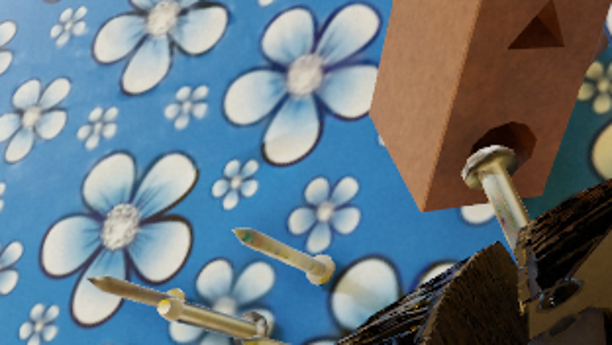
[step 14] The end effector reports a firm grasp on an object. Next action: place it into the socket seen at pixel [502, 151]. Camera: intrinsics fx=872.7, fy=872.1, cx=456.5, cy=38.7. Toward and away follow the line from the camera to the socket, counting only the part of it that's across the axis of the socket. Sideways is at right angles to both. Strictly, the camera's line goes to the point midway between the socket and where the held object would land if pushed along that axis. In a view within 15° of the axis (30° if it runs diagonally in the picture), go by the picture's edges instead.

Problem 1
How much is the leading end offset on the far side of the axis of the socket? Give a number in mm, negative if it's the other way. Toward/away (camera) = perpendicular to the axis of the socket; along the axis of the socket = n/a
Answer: -12
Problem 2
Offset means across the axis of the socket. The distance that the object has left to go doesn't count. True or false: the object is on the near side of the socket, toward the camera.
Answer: True
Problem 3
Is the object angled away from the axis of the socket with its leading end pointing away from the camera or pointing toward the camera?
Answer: Toward
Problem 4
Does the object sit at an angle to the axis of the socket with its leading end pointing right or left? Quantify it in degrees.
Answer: 7° right
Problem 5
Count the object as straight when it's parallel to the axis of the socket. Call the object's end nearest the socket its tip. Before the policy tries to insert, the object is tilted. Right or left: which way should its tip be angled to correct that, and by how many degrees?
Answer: Left, 7 degrees
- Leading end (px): (485, 158)
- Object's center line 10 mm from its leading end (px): (504, 198)
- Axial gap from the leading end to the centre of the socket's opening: 9 mm
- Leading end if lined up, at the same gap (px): (521, 179)
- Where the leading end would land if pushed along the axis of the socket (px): (466, 129)
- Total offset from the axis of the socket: 13 mm
